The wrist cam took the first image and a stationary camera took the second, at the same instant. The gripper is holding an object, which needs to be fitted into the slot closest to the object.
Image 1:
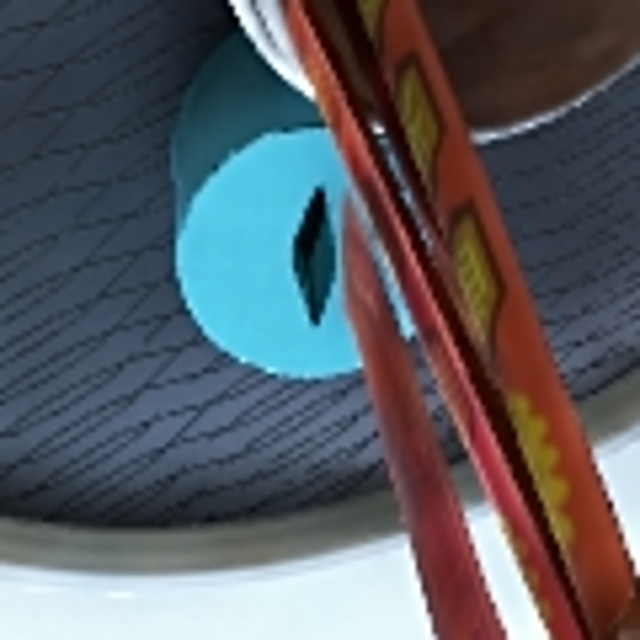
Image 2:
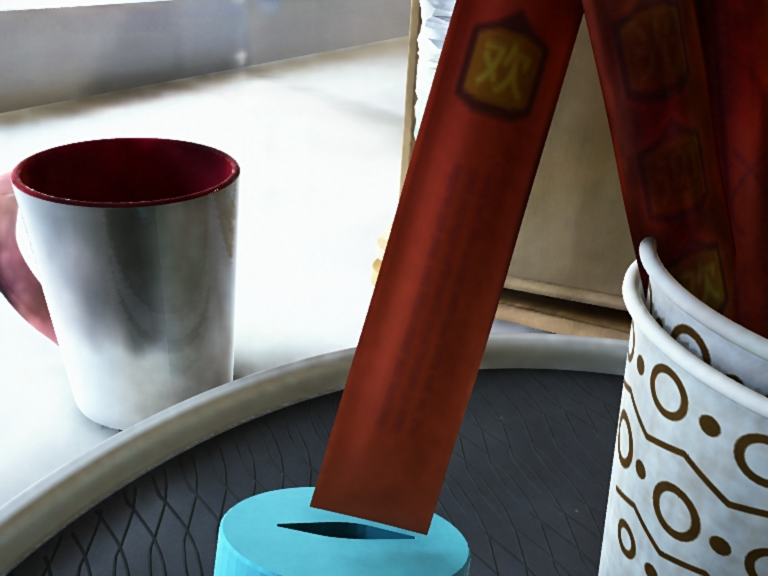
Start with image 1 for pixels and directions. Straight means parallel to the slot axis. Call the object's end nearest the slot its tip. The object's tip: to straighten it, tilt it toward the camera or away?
Toward, by 9°.

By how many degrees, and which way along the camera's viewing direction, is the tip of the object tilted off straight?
9° away from the camera

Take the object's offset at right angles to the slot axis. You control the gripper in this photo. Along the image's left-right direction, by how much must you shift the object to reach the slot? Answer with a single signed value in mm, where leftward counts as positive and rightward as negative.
+5.8 mm

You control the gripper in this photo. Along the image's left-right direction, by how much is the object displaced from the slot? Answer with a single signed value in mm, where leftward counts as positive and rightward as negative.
-5.8 mm

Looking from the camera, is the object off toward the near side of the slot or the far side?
Near side

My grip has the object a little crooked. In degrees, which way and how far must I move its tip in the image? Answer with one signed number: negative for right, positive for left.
-2°
